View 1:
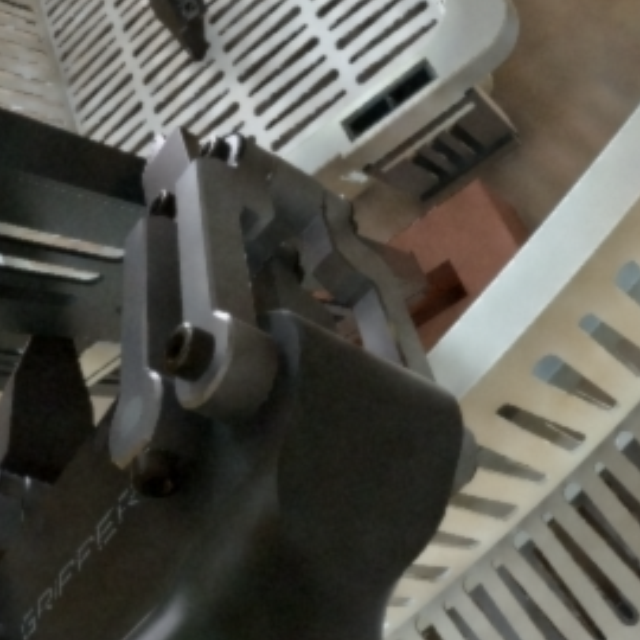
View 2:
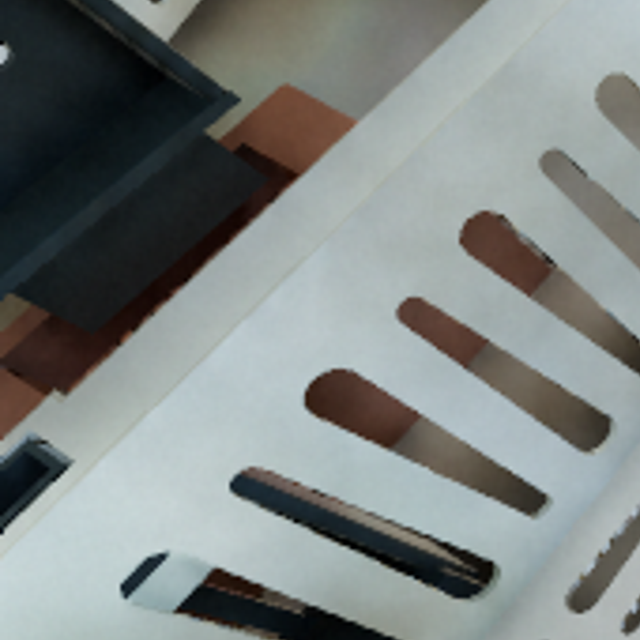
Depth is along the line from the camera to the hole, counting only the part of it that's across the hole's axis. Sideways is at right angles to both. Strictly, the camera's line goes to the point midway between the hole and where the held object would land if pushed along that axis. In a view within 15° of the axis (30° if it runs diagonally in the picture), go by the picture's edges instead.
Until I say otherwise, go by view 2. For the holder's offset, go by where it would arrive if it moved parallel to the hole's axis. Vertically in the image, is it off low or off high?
High

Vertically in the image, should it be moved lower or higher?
Lower

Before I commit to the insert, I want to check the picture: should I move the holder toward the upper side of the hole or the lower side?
Move it toward the lower side in the picture.

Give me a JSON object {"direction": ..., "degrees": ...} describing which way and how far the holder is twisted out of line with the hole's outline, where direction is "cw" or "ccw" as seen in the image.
{"direction": "cw", "degrees": 2}

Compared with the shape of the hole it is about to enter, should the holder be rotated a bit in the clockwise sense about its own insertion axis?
No

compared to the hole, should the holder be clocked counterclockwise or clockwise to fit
counterclockwise

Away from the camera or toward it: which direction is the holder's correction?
Away from the camera.

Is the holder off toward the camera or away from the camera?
toward the camera

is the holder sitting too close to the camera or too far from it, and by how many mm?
too close to the camera, 4.1 mm

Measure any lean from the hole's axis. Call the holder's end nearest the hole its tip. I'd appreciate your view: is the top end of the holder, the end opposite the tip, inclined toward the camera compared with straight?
No

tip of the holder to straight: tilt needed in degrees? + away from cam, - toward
+3°
